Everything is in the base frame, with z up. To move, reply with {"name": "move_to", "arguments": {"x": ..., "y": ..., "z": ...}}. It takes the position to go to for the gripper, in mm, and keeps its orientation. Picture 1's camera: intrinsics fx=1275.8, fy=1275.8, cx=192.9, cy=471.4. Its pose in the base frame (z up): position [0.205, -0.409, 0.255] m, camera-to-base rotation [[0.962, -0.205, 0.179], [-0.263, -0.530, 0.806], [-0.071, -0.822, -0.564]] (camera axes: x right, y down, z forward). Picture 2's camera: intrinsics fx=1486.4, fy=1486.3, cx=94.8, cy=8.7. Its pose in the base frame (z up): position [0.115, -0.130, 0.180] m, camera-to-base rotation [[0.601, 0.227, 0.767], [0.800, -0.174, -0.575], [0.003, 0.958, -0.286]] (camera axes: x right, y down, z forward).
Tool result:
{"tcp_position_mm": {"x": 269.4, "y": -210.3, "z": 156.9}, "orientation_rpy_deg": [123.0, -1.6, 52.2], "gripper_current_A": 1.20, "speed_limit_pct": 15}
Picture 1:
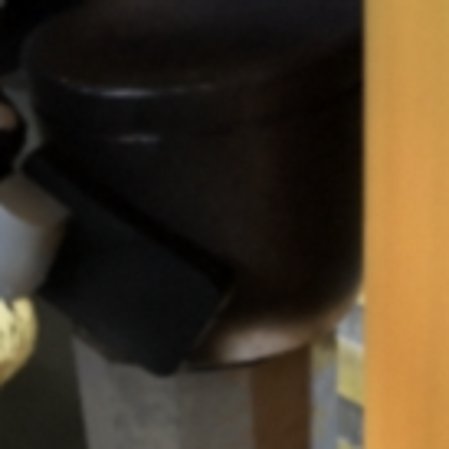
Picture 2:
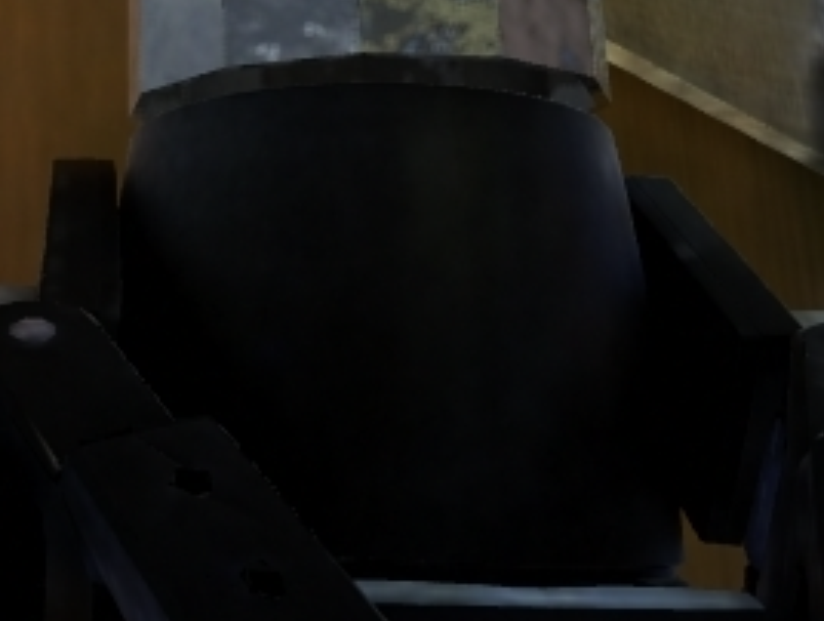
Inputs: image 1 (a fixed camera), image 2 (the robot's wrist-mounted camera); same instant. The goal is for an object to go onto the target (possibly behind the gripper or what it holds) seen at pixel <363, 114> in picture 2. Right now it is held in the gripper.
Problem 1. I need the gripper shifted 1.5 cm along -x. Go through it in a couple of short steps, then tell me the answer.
Now at {"x": 269.4, "y": -210.3, "z": 156.9}
Move by {"x": -15.0, "y": 0.0, "z": 0.0}
x: 269.4 - 15.0 = 254.4
y: -210.3 + 0.0 = -210.3
z: 156.9 + 0.0 = 156.9
Answer: {"name": "move_to", "arguments": {"x": 254.4, "y": -210.3, "z": 156.9}}
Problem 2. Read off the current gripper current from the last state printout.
1.20 A
